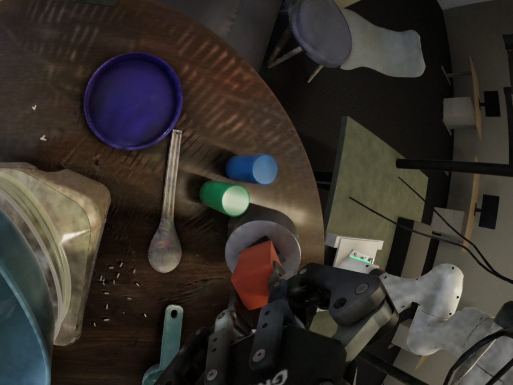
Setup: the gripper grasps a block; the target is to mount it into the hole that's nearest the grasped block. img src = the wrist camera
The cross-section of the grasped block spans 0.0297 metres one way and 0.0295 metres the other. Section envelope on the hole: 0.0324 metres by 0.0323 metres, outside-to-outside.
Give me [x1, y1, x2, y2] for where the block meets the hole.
[200, 220, 320, 340]
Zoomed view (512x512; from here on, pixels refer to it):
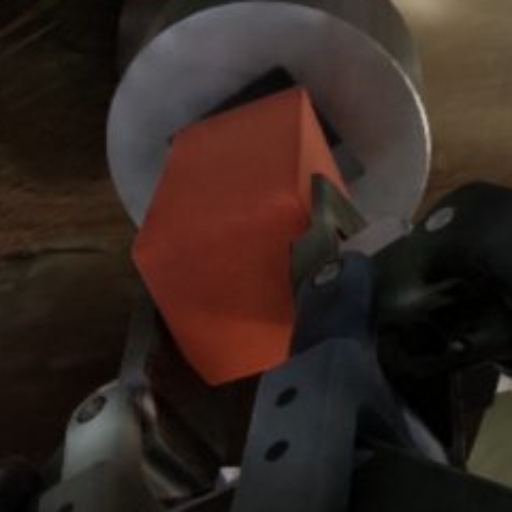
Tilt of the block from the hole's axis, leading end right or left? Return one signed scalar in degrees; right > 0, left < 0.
-1
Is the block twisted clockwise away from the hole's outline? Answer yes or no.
Yes
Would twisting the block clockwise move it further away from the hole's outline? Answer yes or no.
Yes
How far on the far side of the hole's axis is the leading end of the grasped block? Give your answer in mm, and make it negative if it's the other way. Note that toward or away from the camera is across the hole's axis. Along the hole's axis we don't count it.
0.0
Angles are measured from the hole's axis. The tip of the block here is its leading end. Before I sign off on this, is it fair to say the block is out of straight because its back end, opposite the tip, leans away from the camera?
No
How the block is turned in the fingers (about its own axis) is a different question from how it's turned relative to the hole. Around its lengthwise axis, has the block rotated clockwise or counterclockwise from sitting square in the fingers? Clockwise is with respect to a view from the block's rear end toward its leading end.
Clockwise
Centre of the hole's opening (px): [266, 157]
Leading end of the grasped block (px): [263, 165]
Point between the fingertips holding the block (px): [262, 265]
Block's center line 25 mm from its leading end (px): [257, 213]
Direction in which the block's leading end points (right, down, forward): [0.07, -0.11, 0.99]
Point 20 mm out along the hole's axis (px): [257, 200]
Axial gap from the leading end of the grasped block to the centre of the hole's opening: 4.2 mm
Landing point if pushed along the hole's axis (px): [265, 156]
